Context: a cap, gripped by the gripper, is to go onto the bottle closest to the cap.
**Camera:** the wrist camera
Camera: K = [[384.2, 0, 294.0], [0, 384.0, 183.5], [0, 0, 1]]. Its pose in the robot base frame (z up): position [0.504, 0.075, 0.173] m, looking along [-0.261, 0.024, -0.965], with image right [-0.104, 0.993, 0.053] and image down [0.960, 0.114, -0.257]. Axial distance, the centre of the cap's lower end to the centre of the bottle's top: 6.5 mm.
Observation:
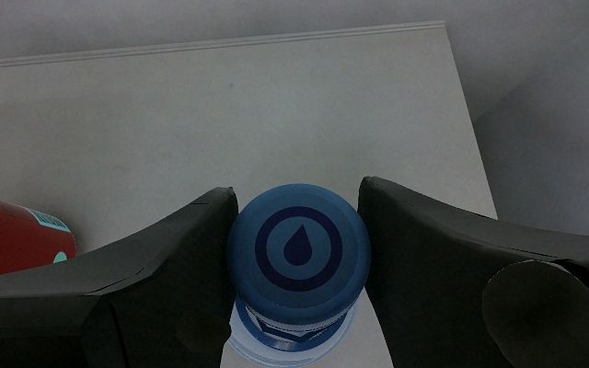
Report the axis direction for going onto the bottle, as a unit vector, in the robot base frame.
[0.00, 0.00, -1.00]
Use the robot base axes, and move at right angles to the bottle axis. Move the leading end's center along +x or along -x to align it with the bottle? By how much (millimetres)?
6 mm +x
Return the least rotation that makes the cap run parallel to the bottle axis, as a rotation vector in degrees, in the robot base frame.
[-5, 10, 0]
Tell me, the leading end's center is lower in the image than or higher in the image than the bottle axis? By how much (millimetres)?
6 mm higher
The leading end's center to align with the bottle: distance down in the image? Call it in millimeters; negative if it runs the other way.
6
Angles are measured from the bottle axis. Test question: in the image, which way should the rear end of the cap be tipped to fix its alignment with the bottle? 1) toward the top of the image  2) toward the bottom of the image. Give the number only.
2
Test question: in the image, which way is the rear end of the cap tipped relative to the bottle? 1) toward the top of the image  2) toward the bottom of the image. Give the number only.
1
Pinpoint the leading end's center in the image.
(298, 262)
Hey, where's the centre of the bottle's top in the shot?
(295, 289)
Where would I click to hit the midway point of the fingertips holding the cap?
(296, 225)
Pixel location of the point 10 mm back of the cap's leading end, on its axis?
(298, 251)
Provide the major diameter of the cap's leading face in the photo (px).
131
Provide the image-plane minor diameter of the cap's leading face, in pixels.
130
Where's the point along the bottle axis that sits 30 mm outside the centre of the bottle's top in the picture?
(305, 290)
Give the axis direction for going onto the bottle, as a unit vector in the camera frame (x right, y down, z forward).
[-0.05, 0.26, 0.97]
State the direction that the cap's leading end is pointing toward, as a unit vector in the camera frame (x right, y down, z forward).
[0.01, 0.43, 0.90]
